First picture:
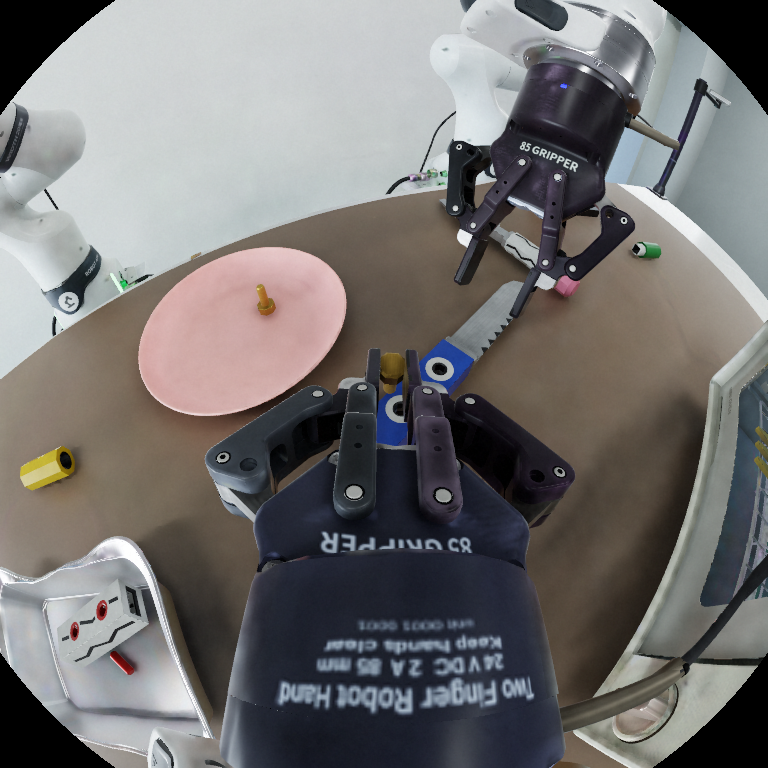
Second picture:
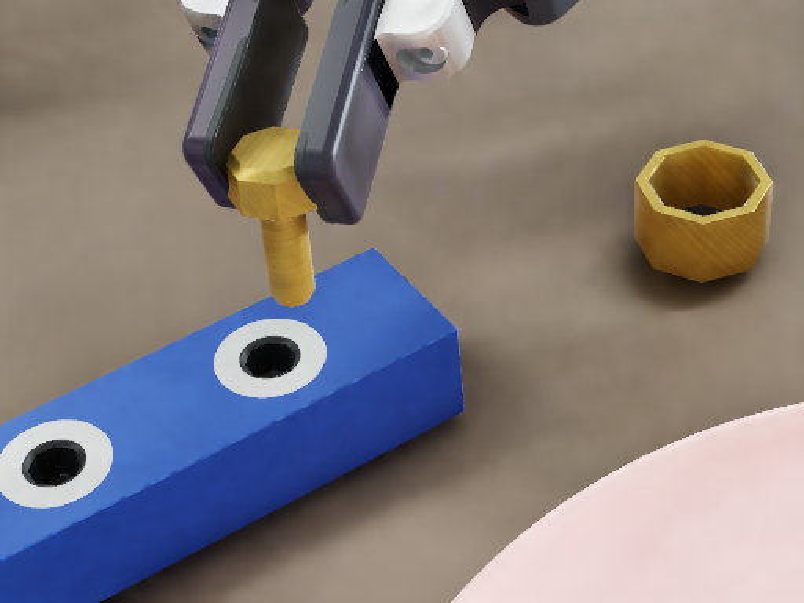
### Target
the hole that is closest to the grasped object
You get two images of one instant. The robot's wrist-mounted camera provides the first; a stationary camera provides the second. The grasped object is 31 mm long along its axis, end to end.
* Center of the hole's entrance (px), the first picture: [401, 408]
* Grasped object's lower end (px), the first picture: [389, 389]
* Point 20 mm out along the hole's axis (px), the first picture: [403, 393]
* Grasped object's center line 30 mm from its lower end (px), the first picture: [392, 364]
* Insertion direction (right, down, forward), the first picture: [-0.02, 0.53, 0.85]
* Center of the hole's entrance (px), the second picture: [270, 357]
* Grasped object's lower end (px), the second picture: [293, 297]
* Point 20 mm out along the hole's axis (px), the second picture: [255, 276]
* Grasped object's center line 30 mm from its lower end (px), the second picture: [274, 152]
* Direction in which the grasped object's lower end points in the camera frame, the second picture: [0.07, 0.80, 0.60]
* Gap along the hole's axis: 19 mm
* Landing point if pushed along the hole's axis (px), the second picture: [306, 376]
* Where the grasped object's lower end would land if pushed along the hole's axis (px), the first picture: [388, 404]
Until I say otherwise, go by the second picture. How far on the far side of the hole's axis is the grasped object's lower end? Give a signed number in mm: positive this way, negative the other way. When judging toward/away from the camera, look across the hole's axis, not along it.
-7
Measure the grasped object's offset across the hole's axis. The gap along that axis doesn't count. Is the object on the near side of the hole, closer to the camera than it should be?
Yes
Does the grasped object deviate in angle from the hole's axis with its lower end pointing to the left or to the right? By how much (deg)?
Left, 2°
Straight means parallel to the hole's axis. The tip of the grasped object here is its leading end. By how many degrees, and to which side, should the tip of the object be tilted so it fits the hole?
2° to the right
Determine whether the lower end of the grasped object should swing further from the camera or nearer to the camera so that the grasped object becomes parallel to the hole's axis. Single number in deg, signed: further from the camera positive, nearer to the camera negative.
5
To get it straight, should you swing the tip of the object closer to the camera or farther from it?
farther
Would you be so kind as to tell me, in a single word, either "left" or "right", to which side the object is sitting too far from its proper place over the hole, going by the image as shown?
right
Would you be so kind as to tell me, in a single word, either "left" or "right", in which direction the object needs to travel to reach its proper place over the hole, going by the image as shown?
left
